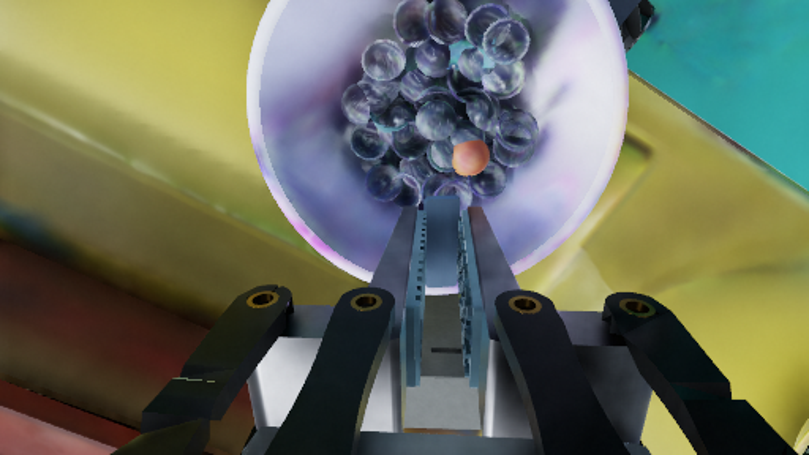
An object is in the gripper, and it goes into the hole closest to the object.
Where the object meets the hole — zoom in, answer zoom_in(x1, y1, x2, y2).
zoom_in(320, 140, 570, 390)
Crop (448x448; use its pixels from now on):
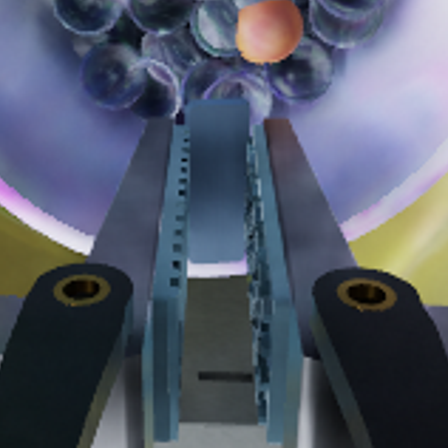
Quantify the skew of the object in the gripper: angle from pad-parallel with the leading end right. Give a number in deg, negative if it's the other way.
0
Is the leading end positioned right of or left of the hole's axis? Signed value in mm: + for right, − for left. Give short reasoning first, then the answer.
Leading end at [215, 262], hole at [225, 376]
Gap along the axis ≈ 34.5 mm
Pushed straight in, it lands at [210, 397]
Its miss has a component of 14.4 px left
Scale that way ≈ 4.54 px/mm
Offset = 14.4 / 4.54 = 3.2 mm
Final answer: -3.2
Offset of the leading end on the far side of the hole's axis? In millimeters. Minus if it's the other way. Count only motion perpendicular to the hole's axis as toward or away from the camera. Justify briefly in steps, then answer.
Leading end at [215, 262], hole at [225, 376]
Gap along the axis ≈ 34.5 mm
Pushed straight in, it lands at [210, 397]
Its miss has a component of 21.6 px closer to the camera
Scale that way ≈ 3.05 px/mm
Offset = 21.6 / 3.05 = 7.1 mm
Final answer: -7.1
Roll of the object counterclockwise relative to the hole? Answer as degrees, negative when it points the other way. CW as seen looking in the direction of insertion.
6
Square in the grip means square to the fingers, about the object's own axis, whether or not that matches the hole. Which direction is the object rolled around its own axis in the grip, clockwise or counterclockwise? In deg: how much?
8 deg counterclockwise
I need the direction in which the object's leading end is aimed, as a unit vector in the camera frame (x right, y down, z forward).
[0.02, 0.91, 0.42]
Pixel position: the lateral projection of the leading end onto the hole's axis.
[232, 244]
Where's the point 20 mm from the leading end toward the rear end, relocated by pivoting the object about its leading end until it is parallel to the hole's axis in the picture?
[219, 172]
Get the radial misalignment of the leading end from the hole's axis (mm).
7.7
